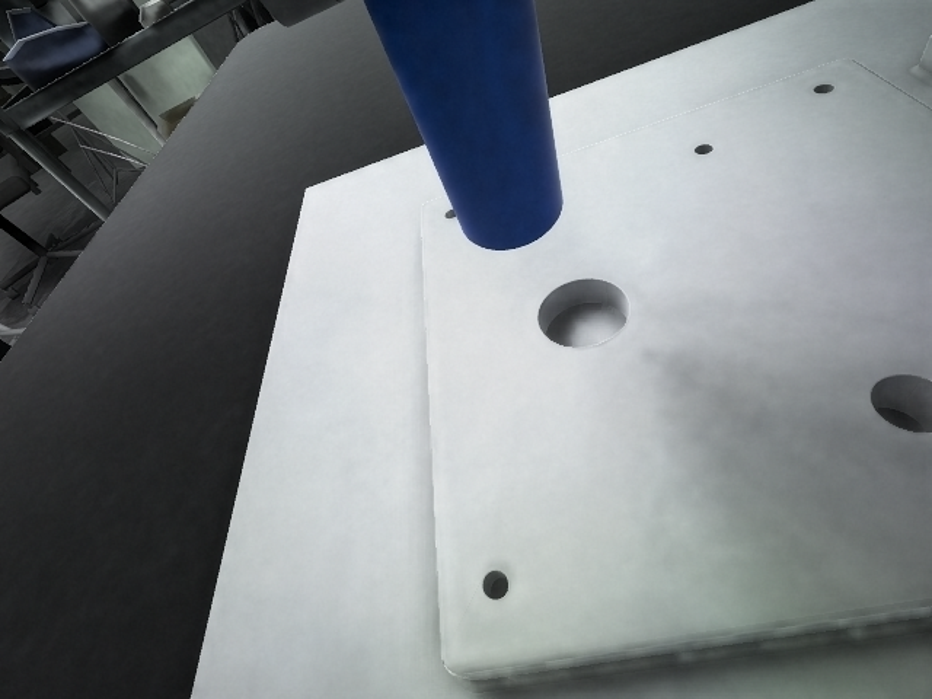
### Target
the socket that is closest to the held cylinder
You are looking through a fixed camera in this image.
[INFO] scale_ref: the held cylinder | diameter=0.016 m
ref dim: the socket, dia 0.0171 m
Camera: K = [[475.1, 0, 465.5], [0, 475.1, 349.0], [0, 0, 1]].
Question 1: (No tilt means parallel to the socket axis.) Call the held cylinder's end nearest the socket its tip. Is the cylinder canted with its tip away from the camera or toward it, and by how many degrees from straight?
Tip away from the camera, 10°
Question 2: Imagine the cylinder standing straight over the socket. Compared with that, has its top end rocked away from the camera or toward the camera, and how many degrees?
Toward the camera, 10 degrees.
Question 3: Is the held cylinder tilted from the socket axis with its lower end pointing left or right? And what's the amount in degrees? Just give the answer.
Left, 1°
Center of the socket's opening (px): (582,311)
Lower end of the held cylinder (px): (510,210)
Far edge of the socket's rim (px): (573,280)
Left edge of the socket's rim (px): (538,322)
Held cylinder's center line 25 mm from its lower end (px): (465,50)
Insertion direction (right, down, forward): [0.31, 0.58, 0.75]
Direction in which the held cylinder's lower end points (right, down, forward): [0.28, 0.45, 0.85]
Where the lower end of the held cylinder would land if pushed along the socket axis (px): (544,322)
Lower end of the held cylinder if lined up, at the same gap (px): (559,193)
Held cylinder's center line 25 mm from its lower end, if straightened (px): (458,34)
